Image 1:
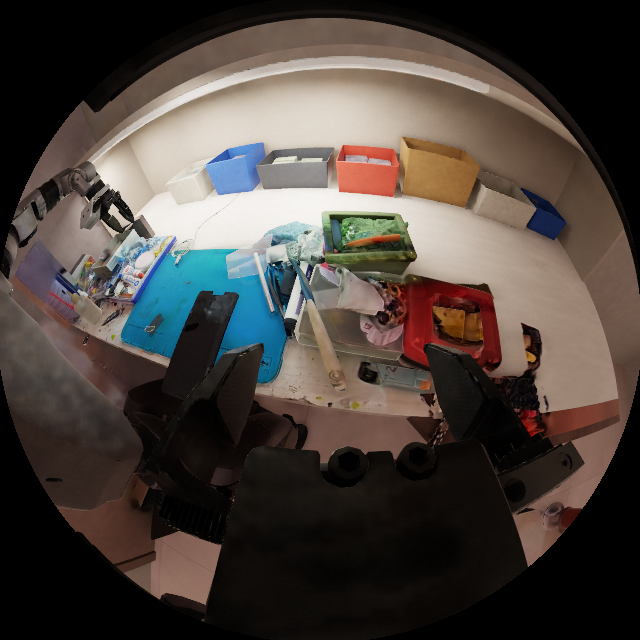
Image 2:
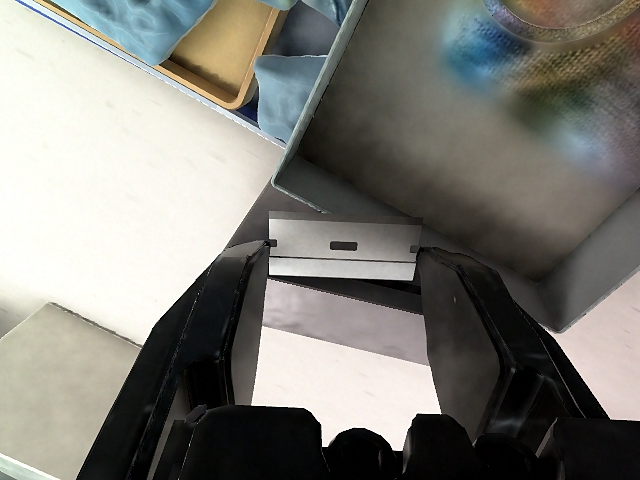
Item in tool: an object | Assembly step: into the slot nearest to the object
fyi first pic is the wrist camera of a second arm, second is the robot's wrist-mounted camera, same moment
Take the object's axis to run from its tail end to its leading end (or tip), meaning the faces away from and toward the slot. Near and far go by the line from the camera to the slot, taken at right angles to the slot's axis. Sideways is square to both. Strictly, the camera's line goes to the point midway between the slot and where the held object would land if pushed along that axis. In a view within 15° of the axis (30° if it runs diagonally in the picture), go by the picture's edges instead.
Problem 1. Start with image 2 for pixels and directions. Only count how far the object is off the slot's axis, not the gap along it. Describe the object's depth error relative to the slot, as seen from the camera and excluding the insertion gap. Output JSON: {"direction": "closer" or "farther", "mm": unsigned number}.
{"direction": "closer", "mm": 8.7}
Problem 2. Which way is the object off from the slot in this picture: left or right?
left
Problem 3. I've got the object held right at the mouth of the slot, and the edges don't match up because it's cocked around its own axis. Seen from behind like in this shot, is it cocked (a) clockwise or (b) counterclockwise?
b
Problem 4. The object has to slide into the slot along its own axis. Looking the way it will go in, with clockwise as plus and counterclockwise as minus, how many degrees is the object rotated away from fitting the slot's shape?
-8°
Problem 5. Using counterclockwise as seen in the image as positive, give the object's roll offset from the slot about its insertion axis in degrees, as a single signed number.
8
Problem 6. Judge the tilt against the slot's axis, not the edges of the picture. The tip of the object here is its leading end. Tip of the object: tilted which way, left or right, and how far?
7° to the right
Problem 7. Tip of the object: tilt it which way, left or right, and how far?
7° to the left
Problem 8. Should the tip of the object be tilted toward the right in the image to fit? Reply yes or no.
no
